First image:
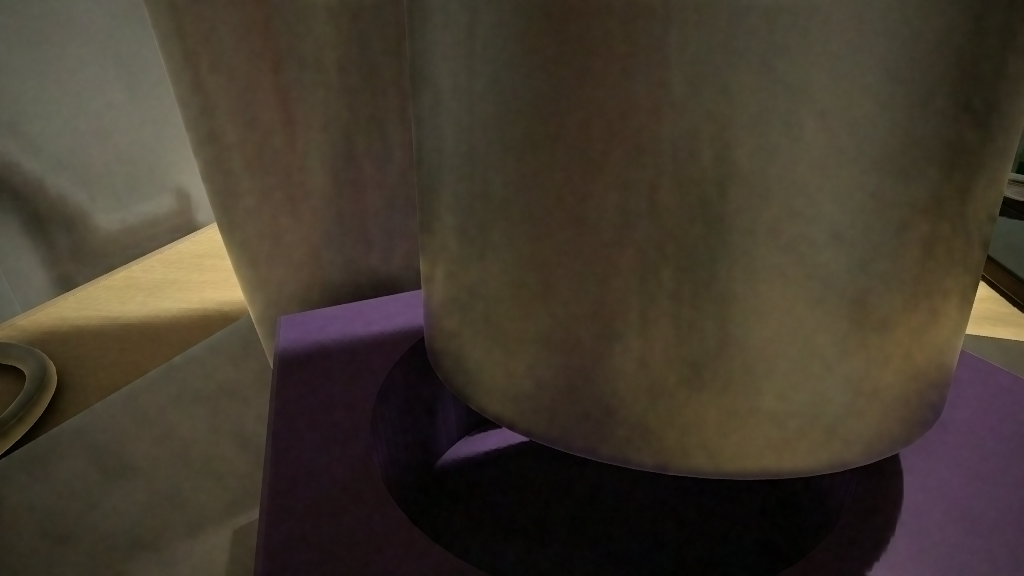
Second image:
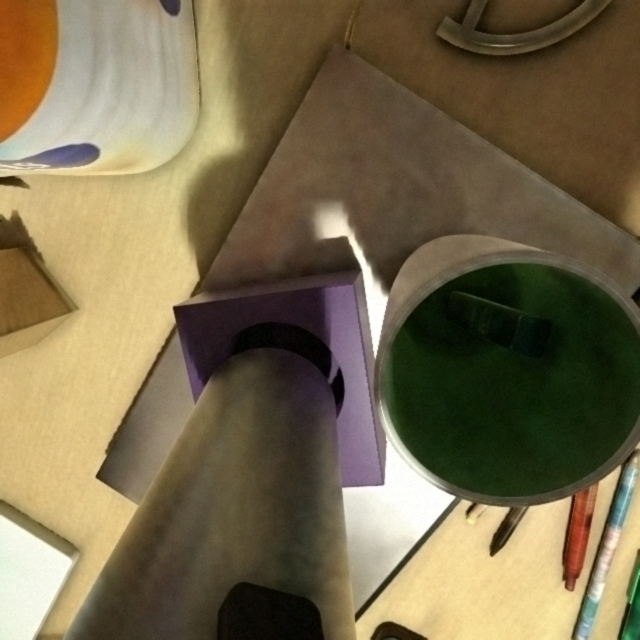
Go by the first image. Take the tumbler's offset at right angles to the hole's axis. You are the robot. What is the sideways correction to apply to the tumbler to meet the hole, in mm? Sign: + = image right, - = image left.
-8.8 mm
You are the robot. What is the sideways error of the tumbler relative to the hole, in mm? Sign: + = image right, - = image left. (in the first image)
+8.8 mm
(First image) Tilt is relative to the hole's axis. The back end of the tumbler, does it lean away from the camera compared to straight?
Yes
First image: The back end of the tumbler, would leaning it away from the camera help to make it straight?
No
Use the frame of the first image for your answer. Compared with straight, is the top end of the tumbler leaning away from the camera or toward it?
Away
